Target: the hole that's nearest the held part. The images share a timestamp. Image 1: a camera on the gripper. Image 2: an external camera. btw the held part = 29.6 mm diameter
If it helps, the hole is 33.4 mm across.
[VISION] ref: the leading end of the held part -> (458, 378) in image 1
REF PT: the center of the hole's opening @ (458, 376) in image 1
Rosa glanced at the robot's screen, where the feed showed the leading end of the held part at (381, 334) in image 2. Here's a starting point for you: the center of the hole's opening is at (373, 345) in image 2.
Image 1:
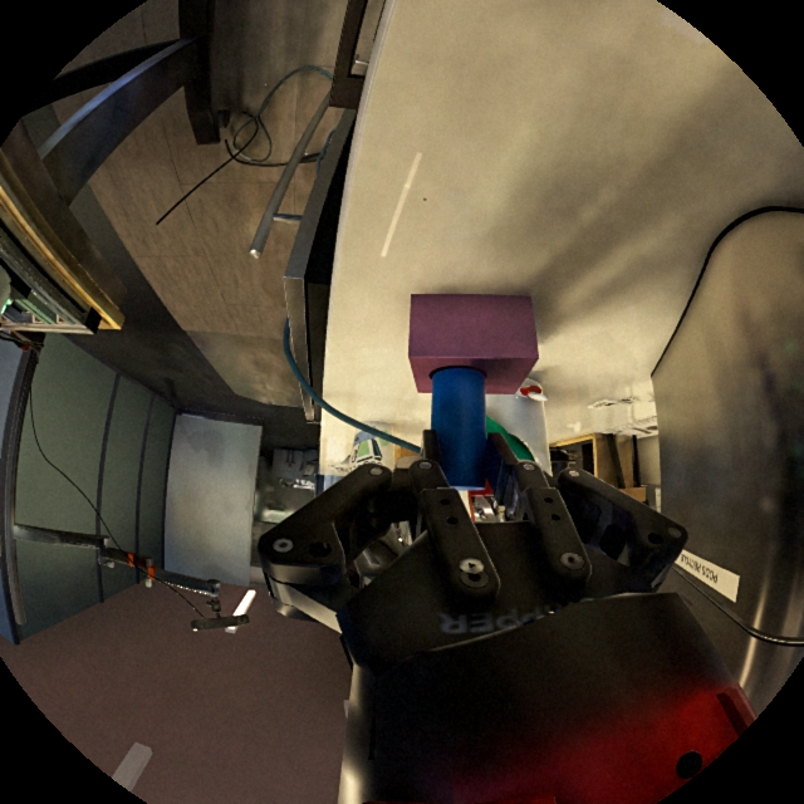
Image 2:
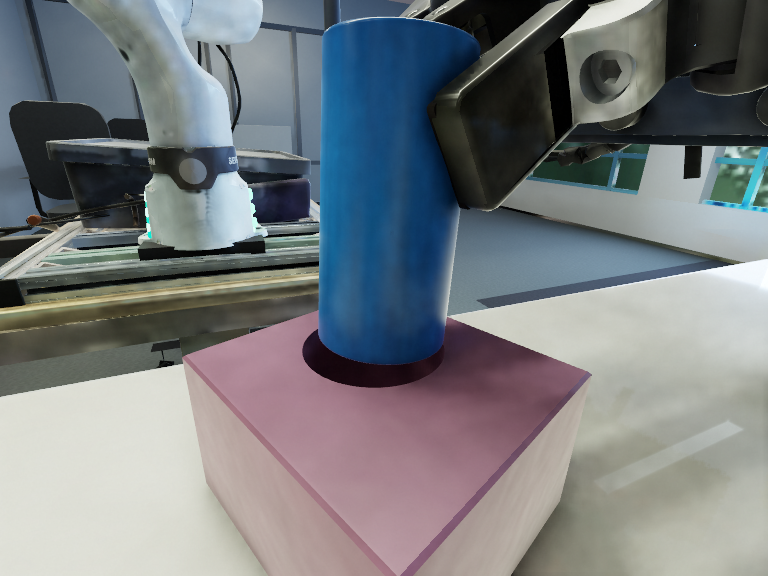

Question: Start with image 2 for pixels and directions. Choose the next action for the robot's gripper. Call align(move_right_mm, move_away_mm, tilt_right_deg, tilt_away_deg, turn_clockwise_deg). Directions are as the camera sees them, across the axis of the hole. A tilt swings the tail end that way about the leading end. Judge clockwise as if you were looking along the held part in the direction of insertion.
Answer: align(-1.7, -1.4, -3, -3, 0)
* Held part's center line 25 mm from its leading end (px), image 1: (458, 421)
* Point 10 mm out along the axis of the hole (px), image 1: (458, 393)
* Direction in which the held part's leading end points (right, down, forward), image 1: [0.06, -0.94, 0.32]
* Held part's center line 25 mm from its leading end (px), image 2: (388, 230)
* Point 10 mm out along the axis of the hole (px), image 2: (374, 306)
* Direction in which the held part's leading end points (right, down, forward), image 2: [-0.07, 0.95, 0.32]
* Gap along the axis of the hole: 2.1 mm
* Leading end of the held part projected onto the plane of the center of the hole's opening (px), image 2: (380, 342)
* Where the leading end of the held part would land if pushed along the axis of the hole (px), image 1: (458, 374)
